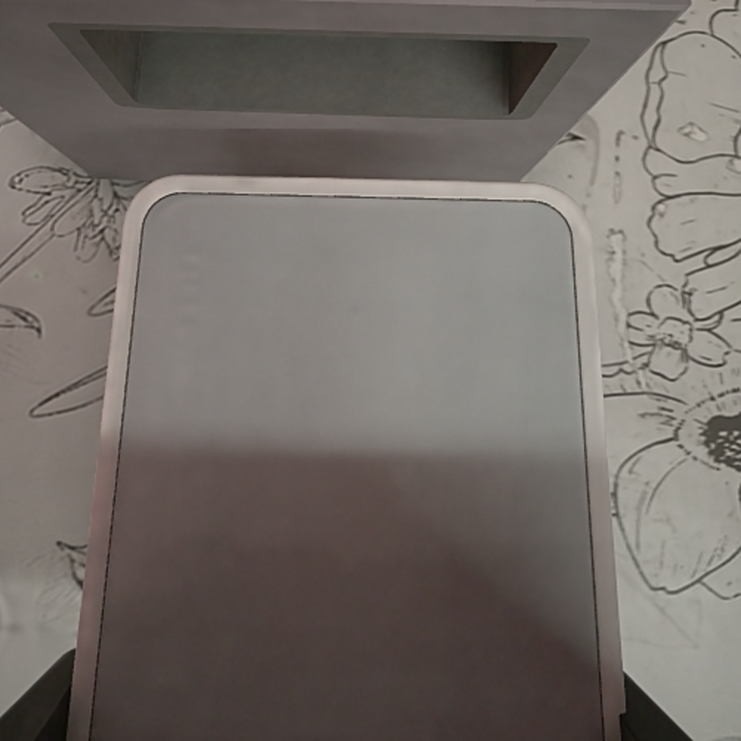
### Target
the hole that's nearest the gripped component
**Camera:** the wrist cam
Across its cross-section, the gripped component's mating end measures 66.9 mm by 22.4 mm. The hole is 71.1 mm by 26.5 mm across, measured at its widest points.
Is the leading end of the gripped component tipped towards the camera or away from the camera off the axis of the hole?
away
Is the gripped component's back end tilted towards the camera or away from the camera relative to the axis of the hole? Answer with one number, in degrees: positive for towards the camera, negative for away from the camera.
+4
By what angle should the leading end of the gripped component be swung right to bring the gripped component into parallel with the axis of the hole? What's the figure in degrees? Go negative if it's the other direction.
+1
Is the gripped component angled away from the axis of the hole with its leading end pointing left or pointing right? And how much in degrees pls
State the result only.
left, 1°
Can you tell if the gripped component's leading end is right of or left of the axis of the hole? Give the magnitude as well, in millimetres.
right, 6.8 mm
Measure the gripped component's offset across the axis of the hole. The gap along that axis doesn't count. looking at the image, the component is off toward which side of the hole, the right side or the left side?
the right side
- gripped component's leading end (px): (354, 202)
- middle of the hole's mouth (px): (318, 78)
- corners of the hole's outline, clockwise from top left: (77, 28), (559, 42), (509, 117), (136, 105)
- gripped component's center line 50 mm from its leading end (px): (347, 533)
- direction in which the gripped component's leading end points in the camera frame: [0.03, -0.97, 0.23]
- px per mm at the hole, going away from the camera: 2.8
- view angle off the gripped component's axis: 70°
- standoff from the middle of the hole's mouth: 21.4 mm
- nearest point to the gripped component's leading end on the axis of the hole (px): (312, 200)
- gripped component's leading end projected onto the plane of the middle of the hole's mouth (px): (359, 79)
